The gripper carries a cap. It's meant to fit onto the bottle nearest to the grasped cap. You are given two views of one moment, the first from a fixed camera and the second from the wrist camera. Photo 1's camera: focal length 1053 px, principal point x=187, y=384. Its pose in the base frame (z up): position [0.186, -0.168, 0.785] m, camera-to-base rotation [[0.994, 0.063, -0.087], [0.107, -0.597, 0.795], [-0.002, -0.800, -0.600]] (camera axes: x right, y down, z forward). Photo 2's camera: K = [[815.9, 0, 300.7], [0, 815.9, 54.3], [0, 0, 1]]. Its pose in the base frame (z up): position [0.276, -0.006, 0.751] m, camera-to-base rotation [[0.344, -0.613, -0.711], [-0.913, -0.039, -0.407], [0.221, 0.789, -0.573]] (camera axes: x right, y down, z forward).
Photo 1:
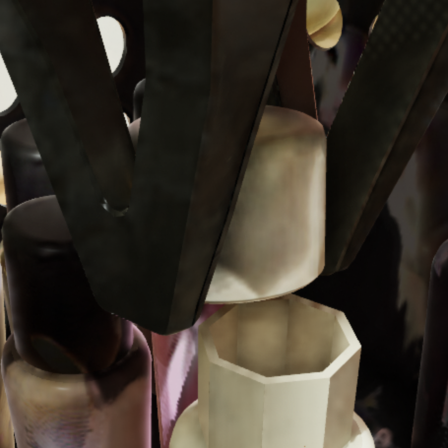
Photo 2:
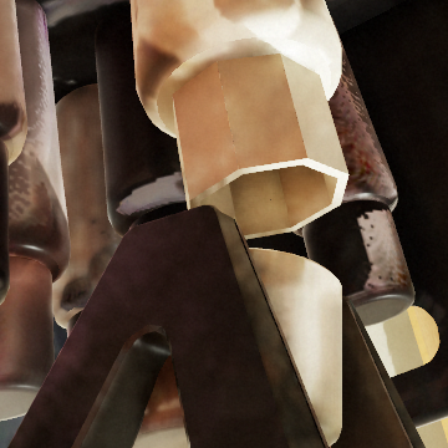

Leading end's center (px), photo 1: x=224, y=271
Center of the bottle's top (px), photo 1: x=278, y=336
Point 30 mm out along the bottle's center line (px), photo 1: x=290, y=130
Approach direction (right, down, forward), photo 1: [0.00, 0.80, 0.60]
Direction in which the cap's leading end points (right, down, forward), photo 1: [0.02, 0.91, 0.41]
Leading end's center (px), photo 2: x=238, y=285
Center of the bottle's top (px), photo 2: x=269, y=202
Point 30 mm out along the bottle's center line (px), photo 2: x=322, y=441
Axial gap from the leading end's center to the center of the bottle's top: 8 mm
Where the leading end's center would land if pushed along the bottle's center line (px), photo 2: x=228, y=231
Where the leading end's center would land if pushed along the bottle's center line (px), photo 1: x=223, y=319

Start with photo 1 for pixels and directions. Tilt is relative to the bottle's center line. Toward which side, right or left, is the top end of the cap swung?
left

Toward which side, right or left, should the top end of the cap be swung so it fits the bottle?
right

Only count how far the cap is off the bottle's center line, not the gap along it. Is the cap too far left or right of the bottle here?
left

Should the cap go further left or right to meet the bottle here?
right

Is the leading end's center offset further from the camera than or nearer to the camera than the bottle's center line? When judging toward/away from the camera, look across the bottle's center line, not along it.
Further

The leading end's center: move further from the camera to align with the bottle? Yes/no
No

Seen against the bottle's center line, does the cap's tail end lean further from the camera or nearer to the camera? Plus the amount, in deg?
12 deg further
